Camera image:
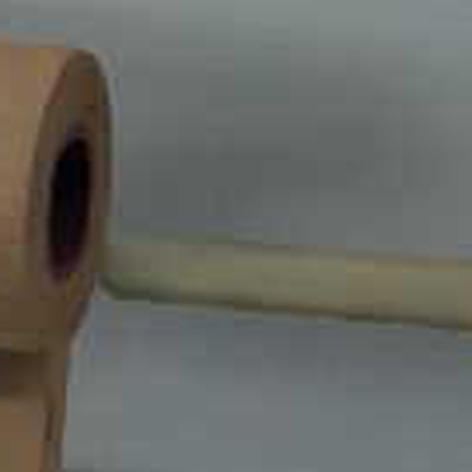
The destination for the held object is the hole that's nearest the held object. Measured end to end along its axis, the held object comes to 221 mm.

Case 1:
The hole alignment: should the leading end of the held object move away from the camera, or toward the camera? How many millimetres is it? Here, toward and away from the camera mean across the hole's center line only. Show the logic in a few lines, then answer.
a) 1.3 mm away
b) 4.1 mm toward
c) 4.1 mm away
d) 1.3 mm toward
Leading end at (107, 264), hole at (70, 202)
Gap along the axis ≈ 2.2 mm
Pushed straight in, it lands at (70, 260)
Its miss has a component of 6.2 px away from the camera
Scale that way ≈ 4.89 px/mm
Offset = 6.2 / 4.89 = 1.3 mm
So: d
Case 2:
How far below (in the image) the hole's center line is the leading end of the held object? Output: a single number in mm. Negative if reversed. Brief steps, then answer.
Leading end at (107, 264), hole at (70, 202)
Gap along the axis ≈ 2.2 mm
Pushed straight in, it lands at (70, 260)
Its miss has a component of 57.1 px down in the image
Scale that way ≈ 17.96 px/mm
Offset = 57.1 / 17.96 = 3.2 mm
So: 3.2
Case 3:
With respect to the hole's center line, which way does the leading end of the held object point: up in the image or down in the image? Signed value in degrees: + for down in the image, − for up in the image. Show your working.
Leading end at (107, 264)
10 mm back along its center line: (280, 279)
If it were straight, that would be at (280, 284)
The difference has a component of 5.3 px up in the image
At about 18.1 px/mm, that's 5.3 / 18.1 = 0.3 mm
Its rear end leans asin(0.3 / 10) = 2° that way, so its leading end points down in the image
So: 2
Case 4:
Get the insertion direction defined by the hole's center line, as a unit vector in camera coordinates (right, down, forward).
[-0.97, -0.13, 0.20]
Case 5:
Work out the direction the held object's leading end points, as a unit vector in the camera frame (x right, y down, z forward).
[-0.97, -0.10, 0.21]
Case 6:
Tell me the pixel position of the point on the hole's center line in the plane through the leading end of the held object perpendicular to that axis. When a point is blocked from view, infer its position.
(107, 206)
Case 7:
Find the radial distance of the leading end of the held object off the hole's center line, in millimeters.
3.4 mm
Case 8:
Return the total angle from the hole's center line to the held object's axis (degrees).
2°
